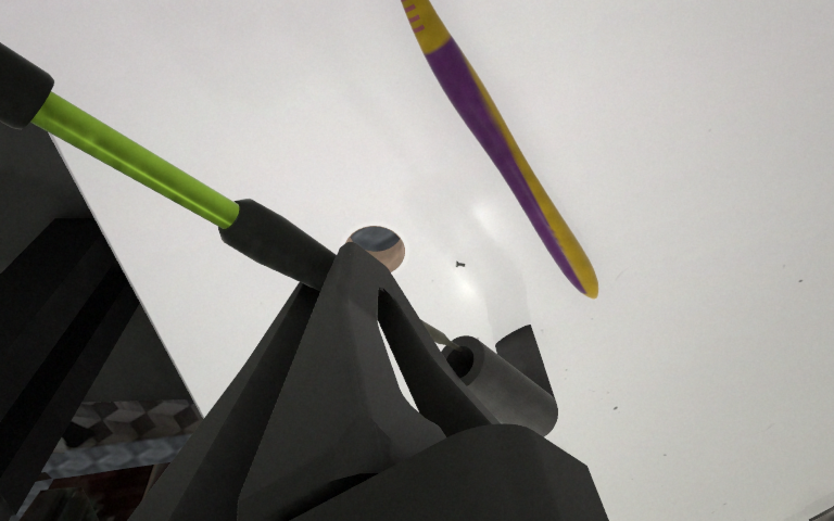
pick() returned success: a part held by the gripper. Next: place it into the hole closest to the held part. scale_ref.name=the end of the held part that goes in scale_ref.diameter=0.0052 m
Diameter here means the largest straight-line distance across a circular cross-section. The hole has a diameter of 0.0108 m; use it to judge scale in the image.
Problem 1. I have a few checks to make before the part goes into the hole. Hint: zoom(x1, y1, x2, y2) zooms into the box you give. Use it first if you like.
zoom(420, 290, 530, 400)
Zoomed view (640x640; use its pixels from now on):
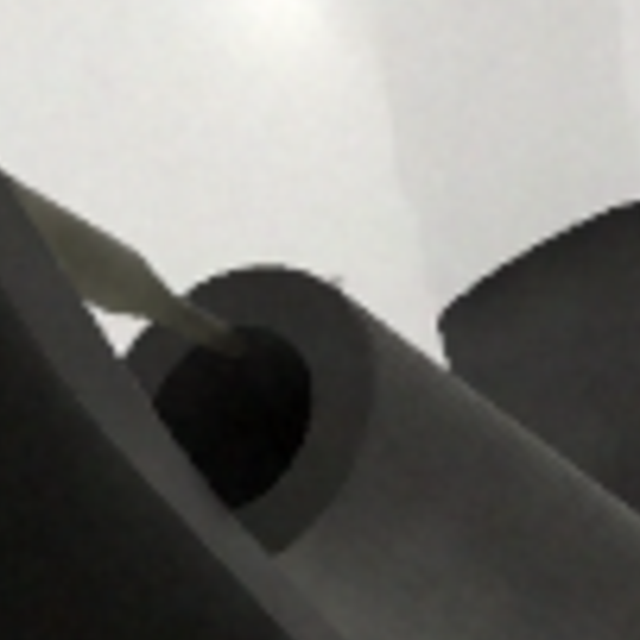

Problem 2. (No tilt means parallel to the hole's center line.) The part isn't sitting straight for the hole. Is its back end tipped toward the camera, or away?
Toward

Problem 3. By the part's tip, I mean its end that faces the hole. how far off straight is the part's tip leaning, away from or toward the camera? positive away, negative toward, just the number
+5°

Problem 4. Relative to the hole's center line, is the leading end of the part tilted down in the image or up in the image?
up

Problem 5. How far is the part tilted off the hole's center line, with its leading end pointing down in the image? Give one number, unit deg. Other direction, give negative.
-3

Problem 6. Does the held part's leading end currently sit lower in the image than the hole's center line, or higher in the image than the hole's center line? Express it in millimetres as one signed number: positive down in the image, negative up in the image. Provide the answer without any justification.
-3.4

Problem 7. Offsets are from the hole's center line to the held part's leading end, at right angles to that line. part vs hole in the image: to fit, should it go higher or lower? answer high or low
low
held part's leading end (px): (243, 352)
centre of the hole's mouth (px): (227, 419)
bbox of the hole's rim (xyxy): [144, 326, 312, 515]
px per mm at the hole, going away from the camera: 14.2
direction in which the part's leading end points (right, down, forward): [0.59, 0.42, 0.69]
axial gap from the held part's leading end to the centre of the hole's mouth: 1.8 mm
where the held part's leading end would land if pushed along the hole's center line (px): (262, 365)
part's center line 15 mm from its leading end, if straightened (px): (77, 234)
